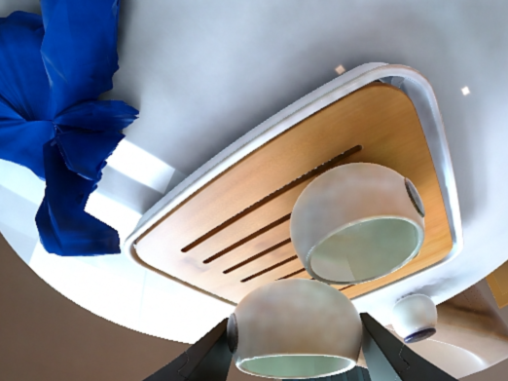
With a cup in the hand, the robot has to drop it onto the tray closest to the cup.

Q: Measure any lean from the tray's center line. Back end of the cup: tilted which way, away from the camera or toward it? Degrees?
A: Toward the camera, 3°

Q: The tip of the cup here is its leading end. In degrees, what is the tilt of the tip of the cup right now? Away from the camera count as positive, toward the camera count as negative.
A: +3°

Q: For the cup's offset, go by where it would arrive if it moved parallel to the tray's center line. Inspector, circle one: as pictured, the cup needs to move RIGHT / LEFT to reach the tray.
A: Right

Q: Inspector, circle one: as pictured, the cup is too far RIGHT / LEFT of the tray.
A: Left

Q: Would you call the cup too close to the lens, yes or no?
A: Yes

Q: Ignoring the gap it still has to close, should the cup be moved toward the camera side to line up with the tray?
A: No

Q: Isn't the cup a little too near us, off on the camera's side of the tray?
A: Yes

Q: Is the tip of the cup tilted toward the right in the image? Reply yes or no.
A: yes
